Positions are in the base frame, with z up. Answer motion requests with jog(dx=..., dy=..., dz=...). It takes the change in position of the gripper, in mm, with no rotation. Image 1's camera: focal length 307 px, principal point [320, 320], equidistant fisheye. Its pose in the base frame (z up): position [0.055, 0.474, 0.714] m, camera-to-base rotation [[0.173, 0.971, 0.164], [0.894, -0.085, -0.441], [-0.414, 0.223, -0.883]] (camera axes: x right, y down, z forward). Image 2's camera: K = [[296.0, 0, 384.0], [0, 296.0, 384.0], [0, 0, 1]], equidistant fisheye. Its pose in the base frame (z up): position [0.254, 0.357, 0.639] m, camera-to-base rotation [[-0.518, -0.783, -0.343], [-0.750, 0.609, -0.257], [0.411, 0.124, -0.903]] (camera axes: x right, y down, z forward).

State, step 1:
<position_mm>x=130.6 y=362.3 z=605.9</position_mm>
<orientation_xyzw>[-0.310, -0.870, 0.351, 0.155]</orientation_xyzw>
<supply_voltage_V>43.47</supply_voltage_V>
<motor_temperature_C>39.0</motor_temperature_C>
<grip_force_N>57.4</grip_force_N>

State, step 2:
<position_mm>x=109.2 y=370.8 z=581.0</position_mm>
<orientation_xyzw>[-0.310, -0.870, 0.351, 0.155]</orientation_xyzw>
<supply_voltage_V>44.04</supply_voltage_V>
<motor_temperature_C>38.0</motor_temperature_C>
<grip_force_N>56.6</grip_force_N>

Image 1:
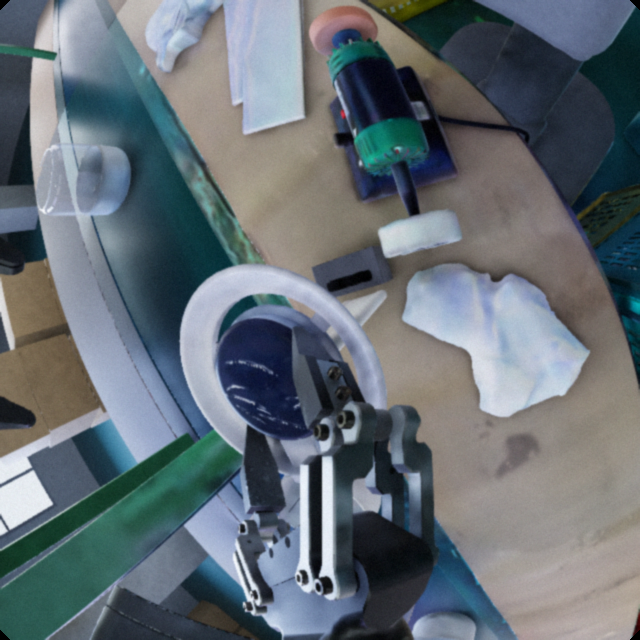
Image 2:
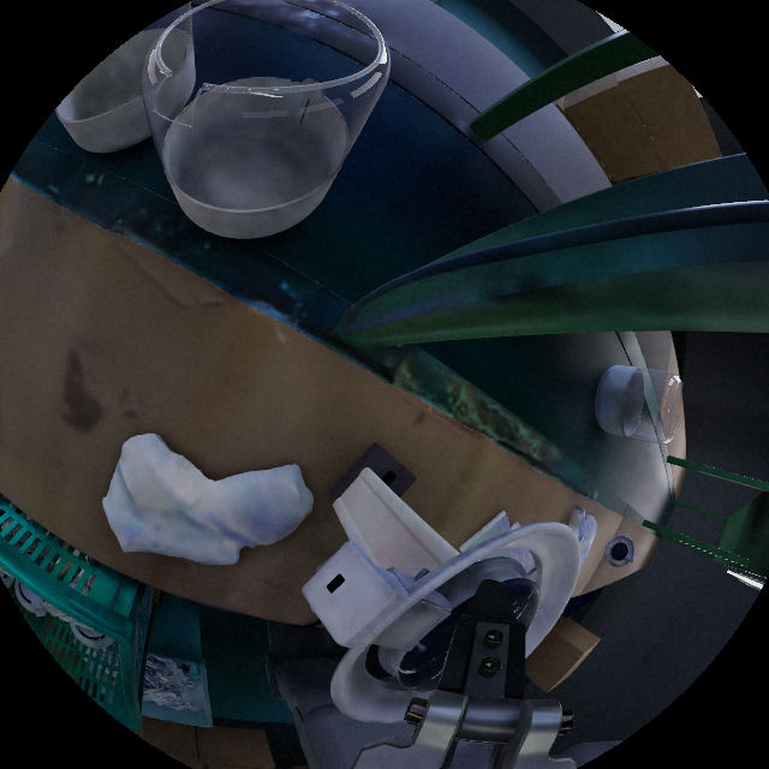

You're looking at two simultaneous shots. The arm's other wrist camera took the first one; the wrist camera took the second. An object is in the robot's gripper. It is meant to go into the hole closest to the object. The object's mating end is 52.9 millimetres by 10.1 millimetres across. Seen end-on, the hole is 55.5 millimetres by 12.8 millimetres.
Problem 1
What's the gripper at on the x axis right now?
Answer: 109.2 mm
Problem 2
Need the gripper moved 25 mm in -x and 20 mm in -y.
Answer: jog(dx=-25.0, dy=-20.0, dz=0.0)
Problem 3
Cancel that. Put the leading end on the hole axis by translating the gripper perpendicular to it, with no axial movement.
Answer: jog(dx=-23.0, dy=-15.0, dz=0.0)
